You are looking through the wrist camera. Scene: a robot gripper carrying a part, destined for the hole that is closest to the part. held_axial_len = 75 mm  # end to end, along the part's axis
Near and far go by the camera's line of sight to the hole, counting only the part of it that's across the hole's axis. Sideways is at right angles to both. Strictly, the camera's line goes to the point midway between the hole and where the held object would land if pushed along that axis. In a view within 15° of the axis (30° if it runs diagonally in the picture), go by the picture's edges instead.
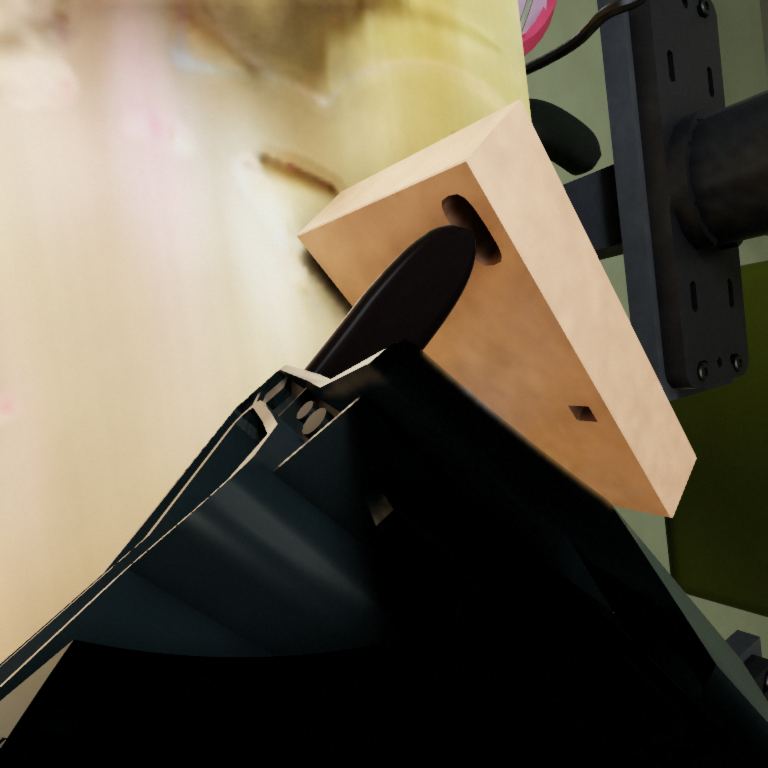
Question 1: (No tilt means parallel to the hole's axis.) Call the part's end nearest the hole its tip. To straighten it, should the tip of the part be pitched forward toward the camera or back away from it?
The tip should be pitched back away from the camera.
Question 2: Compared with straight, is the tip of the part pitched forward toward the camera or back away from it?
The tip is pitched forward toward the camera.
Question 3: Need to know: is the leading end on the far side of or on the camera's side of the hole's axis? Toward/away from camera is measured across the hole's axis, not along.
camera's side
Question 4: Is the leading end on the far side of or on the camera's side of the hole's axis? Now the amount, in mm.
camera's side, 5.5 mm
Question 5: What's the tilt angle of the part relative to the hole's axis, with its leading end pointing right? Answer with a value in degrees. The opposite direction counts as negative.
+1
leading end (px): [465, 233]
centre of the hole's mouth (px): [471, 231]
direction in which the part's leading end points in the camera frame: [0.61, -0.75, 0.26]
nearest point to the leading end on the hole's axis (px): [456, 250]
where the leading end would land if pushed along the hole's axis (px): [481, 214]
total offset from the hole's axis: 5.5 mm
